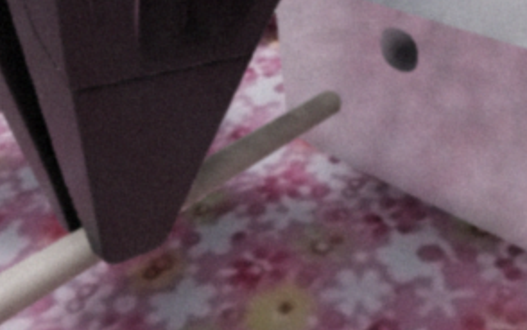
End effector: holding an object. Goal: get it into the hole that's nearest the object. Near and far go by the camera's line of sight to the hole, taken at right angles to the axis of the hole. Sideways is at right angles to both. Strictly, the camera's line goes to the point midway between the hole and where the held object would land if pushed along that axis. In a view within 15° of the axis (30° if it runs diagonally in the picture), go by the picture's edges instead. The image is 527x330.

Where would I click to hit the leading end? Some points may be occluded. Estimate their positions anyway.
(334, 99)
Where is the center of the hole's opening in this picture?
(398, 49)
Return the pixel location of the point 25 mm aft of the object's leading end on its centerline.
(231, 160)
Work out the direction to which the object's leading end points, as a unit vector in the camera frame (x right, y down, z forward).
[0.74, -0.39, 0.55]
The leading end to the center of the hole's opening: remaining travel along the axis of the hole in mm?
19.0 mm
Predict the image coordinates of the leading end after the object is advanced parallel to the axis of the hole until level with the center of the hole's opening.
(399, 60)
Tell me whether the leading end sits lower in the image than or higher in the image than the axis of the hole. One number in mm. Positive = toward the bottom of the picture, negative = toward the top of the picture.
1.8
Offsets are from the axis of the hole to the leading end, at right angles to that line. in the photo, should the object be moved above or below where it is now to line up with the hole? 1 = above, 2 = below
1
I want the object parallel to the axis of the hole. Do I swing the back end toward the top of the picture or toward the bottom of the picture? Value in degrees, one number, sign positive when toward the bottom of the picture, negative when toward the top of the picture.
0
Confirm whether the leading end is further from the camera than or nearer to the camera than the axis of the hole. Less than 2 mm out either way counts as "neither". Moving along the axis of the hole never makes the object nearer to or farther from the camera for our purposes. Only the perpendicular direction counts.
neither
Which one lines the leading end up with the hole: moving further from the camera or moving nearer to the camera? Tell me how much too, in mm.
1.2 mm nearer
